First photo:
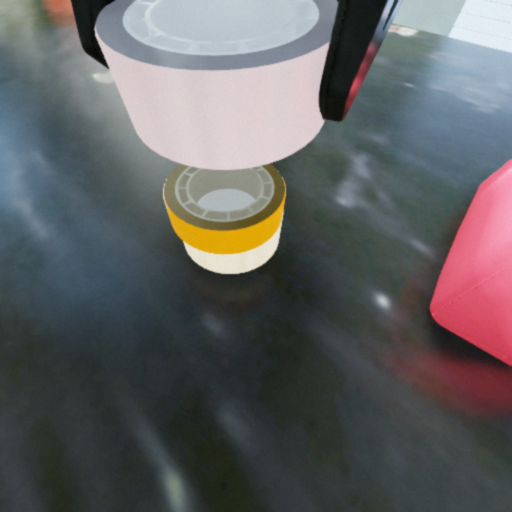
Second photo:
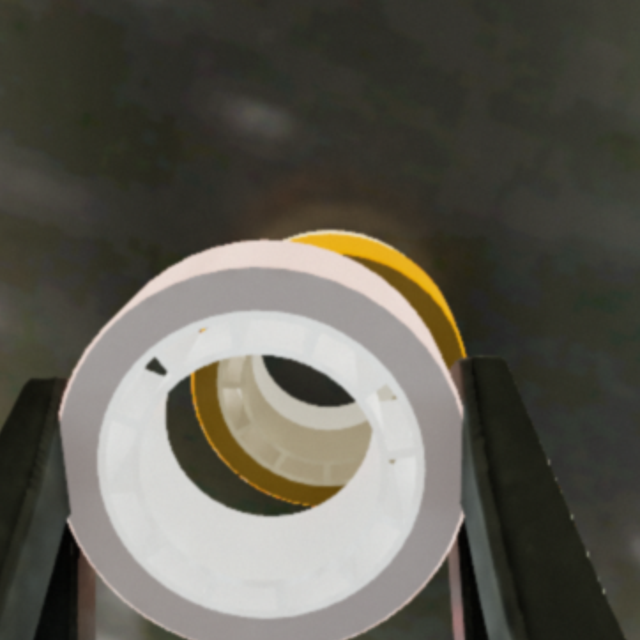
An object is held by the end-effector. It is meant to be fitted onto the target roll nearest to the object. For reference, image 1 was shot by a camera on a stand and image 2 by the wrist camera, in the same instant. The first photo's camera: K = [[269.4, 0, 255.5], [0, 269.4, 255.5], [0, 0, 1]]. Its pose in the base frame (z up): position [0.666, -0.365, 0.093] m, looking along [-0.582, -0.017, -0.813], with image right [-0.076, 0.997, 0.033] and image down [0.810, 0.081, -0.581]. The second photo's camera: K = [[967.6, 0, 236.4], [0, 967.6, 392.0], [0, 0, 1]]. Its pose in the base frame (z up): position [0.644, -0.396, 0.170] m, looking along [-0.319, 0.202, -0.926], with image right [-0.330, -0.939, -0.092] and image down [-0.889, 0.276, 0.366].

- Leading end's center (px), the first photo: (230, 105)
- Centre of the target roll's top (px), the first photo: (225, 185)
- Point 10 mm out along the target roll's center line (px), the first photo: (223, 160)
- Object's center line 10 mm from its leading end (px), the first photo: (226, 56)
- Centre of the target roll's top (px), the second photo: (327, 386)
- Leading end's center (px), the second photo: (268, 420)
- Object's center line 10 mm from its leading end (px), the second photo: (263, 448)
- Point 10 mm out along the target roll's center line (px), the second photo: (327, 411)
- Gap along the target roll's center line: 31.6 mm
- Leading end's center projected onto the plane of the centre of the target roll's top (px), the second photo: (281, 338)
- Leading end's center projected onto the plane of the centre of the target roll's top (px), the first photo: (234, 205)
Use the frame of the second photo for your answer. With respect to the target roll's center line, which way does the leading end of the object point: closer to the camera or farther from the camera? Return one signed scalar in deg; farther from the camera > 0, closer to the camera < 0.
+5
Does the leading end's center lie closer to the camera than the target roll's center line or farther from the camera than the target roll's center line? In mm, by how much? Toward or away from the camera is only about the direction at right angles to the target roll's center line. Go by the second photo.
7.1 mm closer
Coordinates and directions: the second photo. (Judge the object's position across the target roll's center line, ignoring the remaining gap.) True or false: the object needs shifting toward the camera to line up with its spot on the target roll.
False
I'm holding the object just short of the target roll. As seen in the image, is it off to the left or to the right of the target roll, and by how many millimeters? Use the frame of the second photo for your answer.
To the left, 7.7 mm
